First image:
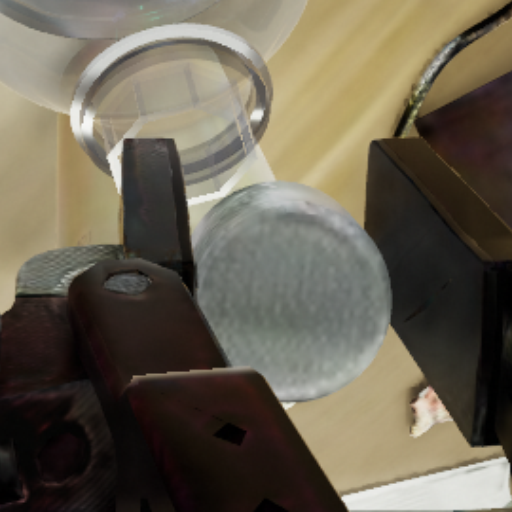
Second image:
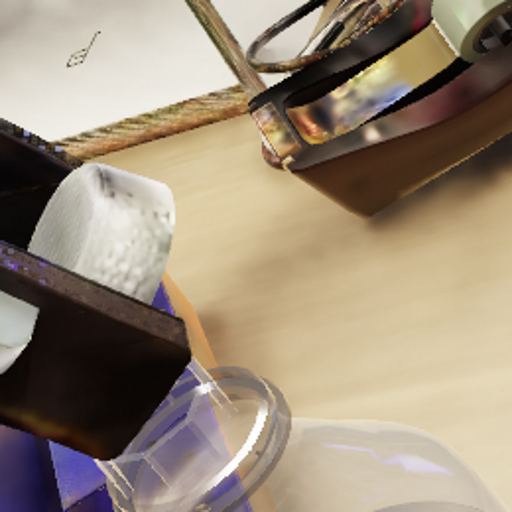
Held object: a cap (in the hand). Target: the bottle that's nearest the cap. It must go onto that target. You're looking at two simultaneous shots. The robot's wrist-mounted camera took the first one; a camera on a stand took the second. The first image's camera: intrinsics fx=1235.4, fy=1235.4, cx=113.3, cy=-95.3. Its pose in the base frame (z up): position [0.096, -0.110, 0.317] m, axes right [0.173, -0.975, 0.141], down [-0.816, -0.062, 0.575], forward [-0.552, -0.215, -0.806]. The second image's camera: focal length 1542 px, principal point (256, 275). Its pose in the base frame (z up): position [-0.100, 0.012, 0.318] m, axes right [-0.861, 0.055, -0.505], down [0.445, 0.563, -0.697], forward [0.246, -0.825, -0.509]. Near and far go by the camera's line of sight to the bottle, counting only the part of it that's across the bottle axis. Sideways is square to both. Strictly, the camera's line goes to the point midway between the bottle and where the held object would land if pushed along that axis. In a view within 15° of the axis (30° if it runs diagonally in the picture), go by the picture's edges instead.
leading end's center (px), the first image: (276, 276)
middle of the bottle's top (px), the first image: (183, 158)
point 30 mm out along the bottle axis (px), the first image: (231, 346)
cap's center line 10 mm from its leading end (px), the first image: (293, 308)
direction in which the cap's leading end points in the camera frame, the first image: [-0.08, -0.11, 0.99]
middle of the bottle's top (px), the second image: (145, 408)
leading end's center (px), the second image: (128, 269)
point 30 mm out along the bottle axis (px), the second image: (21, 259)
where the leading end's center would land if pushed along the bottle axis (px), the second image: (183, 340)
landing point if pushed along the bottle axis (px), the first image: (251, 191)
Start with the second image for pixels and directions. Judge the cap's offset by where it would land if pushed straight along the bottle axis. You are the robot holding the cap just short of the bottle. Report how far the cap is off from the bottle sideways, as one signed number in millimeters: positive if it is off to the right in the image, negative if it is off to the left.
+10.4 mm
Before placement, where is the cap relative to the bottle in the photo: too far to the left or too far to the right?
It's too far to the right.
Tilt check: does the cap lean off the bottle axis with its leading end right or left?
right
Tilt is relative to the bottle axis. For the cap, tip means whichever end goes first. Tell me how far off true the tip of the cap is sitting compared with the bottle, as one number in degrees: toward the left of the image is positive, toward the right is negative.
-29.3°
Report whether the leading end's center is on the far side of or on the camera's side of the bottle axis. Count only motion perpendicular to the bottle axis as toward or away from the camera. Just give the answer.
far side
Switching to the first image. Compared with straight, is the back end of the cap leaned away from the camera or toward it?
Toward the camera
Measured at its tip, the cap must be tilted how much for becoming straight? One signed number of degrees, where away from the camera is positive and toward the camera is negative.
-29.3°
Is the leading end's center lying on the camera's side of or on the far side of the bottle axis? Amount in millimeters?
far side, 10.5 mm
